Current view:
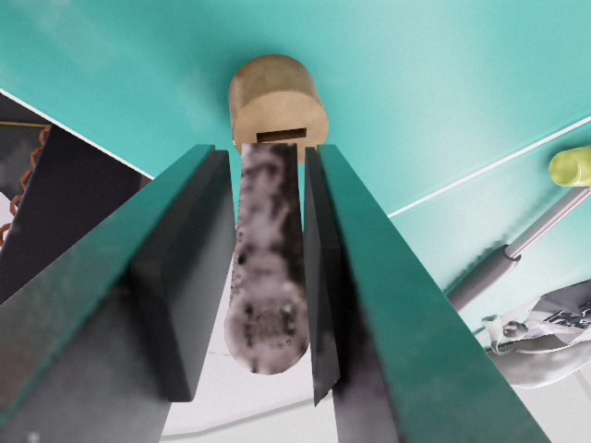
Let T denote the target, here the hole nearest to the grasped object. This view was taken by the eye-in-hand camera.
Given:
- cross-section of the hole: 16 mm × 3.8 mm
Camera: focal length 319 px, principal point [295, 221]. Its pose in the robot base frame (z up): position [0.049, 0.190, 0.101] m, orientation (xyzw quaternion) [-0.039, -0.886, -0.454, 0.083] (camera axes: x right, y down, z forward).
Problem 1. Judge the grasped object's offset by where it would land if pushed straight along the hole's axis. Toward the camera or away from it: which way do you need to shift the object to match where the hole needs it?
Away
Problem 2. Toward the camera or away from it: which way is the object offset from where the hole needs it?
Toward
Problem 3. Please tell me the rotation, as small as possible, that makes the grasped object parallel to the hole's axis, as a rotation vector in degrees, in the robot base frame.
[20, -9, 0]
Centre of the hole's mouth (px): [281, 135]
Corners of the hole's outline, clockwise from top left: [256, 133], [306, 127], [306, 137], [257, 142]
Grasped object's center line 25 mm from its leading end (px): [269, 236]
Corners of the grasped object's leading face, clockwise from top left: [241, 142], [297, 142], [297, 147], [243, 148]
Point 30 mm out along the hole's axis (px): [299, 208]
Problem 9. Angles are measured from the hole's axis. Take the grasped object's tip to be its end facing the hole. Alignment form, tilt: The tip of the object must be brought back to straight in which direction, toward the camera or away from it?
The tip must be brought back 19° away from the camera.
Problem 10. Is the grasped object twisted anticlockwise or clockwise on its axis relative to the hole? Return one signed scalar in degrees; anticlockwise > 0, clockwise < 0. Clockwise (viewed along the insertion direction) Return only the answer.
2
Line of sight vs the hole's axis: 40°
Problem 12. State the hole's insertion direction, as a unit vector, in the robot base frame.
[0.00, 0.00, -1.00]
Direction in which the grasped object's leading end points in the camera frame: [-0.02, -0.96, 0.28]
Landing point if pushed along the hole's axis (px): [263, 112]
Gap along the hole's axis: 14.6 mm
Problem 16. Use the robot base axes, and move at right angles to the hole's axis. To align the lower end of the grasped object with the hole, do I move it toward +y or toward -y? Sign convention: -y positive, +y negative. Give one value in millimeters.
-9.1
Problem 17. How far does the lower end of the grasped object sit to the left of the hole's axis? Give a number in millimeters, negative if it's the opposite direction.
4.0
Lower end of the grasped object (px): [269, 145]
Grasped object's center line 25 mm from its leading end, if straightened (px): [285, 219]
